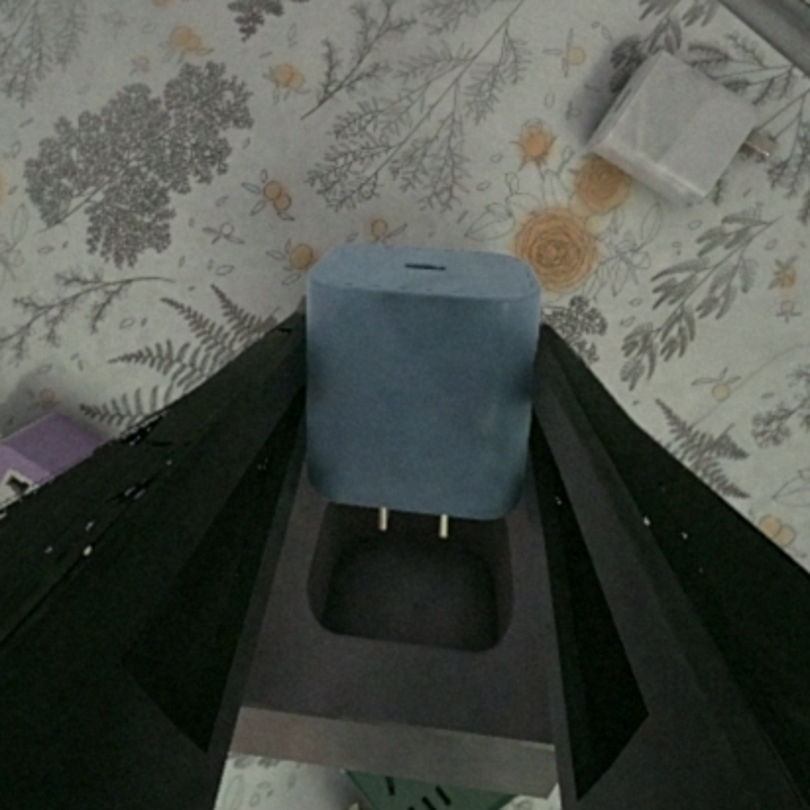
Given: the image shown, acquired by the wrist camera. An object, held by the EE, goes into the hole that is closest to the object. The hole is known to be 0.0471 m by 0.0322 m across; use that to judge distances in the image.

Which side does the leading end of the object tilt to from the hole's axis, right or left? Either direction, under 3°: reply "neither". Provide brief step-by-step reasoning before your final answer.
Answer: Leading end at (413, 522)
50 mm back along its center line: (423, 302)
If it were straight, that would be at (419, 355)
The difference has a component of 3.0 px right
At about 5.6 px/mm, that's 3.0 / 5.6 = 0.5 mm
Its rear end leans asin(0.5 / 50) = 1° that way, so its leading end points left
Answer: neither

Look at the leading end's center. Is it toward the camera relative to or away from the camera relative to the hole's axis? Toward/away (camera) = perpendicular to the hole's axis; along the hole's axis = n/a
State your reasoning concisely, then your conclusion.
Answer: Leading end at (413, 522), hole at (412, 552)
Gap along the axis ≈ 19.0 mm
Pushed straight in, it lands at (412, 566)
Its miss has a component of 13.8 px toward the camera
Scale that way ≈ 5.02 px/mm
Offset = 13.8 / 5.02 = 2.7 mm
Answer: toward

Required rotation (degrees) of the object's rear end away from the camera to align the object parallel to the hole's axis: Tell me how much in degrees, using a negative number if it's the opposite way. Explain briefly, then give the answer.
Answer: If it were straight, the object would be seen about 26° from end-on
It's seen about 44° from end-on
Its rear end leans 44 - 26 = 18° away from the camera, so its leading end points toward the camera
Answer: -18

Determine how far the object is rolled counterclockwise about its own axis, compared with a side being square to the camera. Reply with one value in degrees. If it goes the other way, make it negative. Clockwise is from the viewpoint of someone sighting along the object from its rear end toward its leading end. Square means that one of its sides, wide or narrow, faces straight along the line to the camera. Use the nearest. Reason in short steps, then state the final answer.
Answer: Across its leading end, its midline runs from (381, 519) to (446, 526)
Square to the camera, that would run from (380, 521) to (446, 524)
So it's rolled about 4° clockwise
Answer: -4
